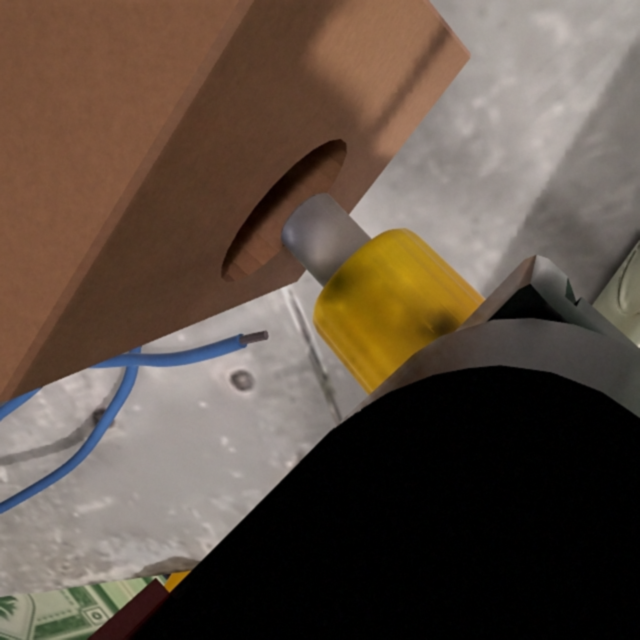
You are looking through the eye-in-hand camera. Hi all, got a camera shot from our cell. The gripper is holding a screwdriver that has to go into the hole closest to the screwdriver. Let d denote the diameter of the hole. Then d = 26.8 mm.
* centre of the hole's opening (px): (285, 213)
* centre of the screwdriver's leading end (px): (303, 215)
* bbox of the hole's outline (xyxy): [221, 139, 346, 281]
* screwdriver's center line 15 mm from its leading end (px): (369, 286)
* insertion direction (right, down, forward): [-0.74, -0.66, 0.12]
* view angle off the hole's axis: 75 deg
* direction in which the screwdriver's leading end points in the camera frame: [-0.65, -0.72, 0.25]
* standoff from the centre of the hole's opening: 1.5 mm
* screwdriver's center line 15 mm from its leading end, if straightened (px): (377, 281)
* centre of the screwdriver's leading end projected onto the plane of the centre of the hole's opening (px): (295, 209)
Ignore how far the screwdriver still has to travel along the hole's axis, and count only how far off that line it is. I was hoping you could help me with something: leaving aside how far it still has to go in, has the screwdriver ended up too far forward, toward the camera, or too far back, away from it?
back
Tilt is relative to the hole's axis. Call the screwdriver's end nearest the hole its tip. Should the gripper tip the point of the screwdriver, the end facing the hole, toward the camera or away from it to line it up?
Toward the camera
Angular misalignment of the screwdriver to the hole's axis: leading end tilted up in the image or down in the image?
up
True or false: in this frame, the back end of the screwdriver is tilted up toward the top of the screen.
False
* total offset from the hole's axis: 3.4 mm
